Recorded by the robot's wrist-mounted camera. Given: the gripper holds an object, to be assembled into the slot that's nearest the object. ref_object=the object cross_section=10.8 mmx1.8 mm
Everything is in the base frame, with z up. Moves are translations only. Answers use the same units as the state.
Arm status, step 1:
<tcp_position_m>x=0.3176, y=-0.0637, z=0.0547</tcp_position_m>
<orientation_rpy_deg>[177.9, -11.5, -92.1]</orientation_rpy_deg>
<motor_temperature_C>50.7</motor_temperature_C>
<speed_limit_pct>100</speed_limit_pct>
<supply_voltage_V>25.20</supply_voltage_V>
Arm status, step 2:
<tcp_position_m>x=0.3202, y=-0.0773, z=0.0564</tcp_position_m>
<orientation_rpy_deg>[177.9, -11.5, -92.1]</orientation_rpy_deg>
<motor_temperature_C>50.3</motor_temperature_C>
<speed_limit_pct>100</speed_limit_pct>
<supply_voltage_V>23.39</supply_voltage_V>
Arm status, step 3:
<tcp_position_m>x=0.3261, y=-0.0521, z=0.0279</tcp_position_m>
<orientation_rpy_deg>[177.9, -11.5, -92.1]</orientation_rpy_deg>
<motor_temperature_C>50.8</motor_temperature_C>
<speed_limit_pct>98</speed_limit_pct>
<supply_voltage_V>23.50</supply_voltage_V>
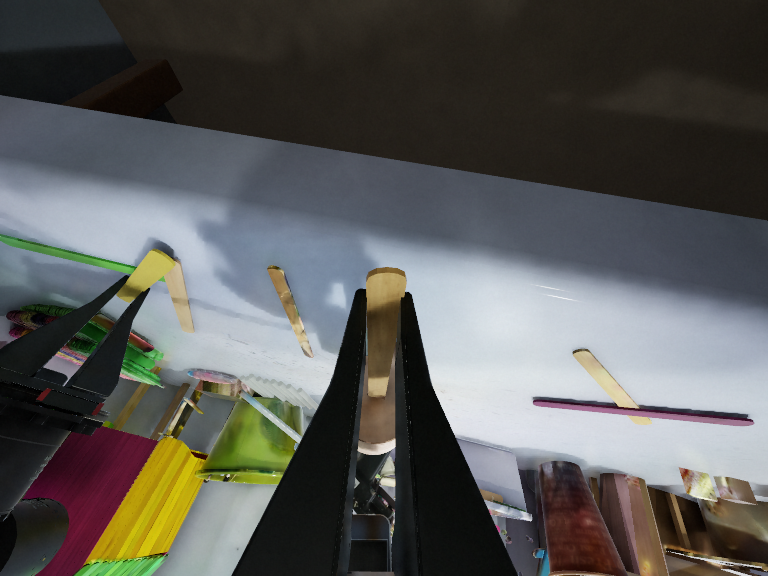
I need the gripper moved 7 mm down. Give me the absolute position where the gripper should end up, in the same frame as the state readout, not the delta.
x=0.3261, y=-0.0521, z=0.0209
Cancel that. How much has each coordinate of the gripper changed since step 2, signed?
x=0.0059, y=0.0252, z=-0.0285
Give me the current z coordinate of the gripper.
0.0279 m
